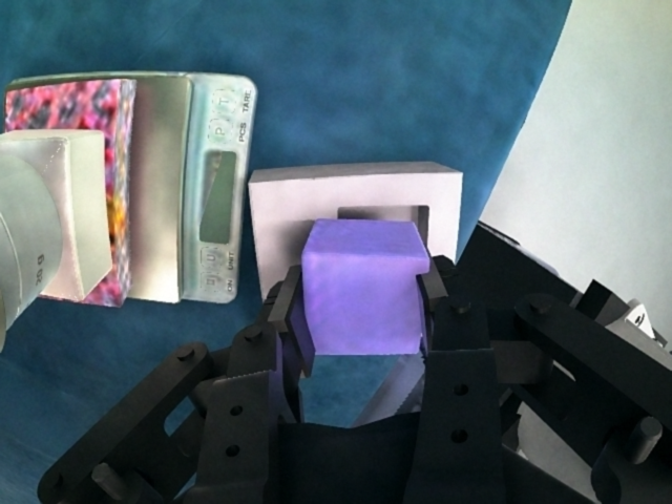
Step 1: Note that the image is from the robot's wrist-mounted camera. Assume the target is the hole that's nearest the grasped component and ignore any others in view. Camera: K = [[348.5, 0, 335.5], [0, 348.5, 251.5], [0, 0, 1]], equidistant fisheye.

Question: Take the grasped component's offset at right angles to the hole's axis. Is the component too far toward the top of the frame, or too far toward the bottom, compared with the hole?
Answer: Too far toward the bottom

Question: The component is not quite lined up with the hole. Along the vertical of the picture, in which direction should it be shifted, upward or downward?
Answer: Upward

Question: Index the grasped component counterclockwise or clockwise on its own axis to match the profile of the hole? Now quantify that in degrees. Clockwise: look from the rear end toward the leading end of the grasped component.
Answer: clockwise, 0.2 deg

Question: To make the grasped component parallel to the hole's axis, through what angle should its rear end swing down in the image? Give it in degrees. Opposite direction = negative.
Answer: -0.8

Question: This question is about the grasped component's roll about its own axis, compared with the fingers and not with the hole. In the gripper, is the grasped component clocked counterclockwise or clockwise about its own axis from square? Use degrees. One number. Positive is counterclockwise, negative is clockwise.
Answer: -10.3
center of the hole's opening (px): (384,248)
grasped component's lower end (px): (364,261)
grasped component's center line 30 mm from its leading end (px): (365,301)
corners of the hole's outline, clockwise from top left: (335,207), (430,201), (424,283), (338,293)
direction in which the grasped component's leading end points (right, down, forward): [0.07, -0.40, 0.92]
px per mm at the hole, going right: 2.3
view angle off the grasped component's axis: 25.0 deg
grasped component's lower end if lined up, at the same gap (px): (388,253)
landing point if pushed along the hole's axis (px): (361,255)
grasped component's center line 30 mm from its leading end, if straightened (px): (387,299)
